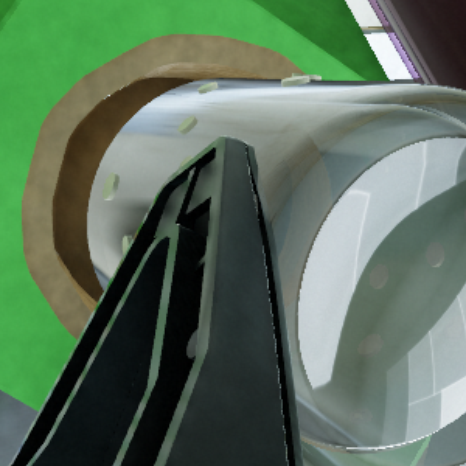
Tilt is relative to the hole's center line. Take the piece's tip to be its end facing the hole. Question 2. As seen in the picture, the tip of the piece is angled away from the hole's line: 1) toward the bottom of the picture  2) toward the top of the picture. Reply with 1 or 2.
2

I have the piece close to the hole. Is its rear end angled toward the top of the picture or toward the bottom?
Bottom

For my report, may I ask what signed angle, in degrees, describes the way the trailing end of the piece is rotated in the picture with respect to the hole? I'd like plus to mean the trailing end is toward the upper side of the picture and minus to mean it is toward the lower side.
-6°

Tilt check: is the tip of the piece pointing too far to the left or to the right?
left

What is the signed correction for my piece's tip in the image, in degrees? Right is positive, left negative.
13°

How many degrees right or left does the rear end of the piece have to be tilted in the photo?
13° left.
